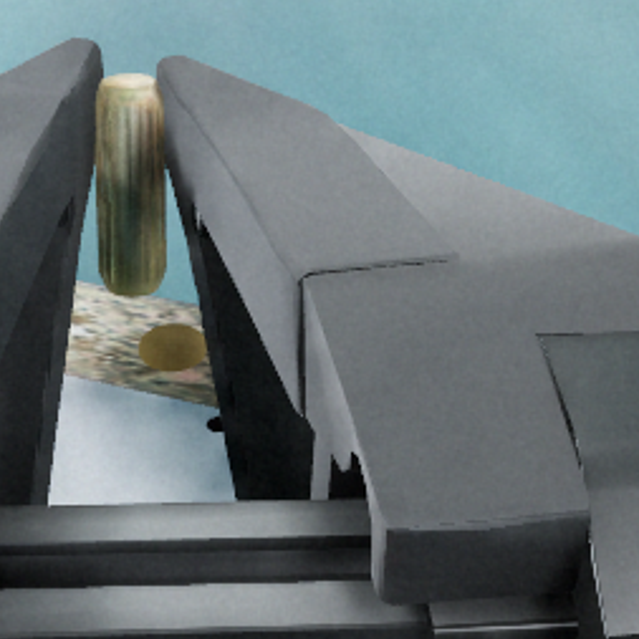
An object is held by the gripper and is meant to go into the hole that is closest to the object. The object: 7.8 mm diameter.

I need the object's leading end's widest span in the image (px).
62 px
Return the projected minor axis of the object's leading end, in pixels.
25 px
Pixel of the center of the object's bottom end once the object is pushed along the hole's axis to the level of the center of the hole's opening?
(137, 334)
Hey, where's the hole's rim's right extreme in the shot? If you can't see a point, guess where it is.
(207, 344)
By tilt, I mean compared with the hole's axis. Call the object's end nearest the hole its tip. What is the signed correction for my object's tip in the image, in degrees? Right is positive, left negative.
3°
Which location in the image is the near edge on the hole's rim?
(175, 372)
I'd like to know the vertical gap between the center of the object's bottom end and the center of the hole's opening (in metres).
0.0071 m
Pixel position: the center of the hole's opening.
(172, 347)
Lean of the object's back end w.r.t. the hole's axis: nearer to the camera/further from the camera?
Further
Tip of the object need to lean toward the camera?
No
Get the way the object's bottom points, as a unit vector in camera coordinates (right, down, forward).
[0.02, 0.95, 0.32]
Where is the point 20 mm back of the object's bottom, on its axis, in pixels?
(129, 121)
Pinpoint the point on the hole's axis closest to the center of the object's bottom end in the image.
(169, 301)
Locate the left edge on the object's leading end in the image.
(101, 289)
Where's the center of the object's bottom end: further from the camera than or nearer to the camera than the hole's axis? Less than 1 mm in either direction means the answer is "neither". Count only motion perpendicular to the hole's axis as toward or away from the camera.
Further
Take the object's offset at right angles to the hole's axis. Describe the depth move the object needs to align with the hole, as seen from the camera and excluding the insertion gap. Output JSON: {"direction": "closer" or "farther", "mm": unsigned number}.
{"direction": "closer", "mm": 2.8}
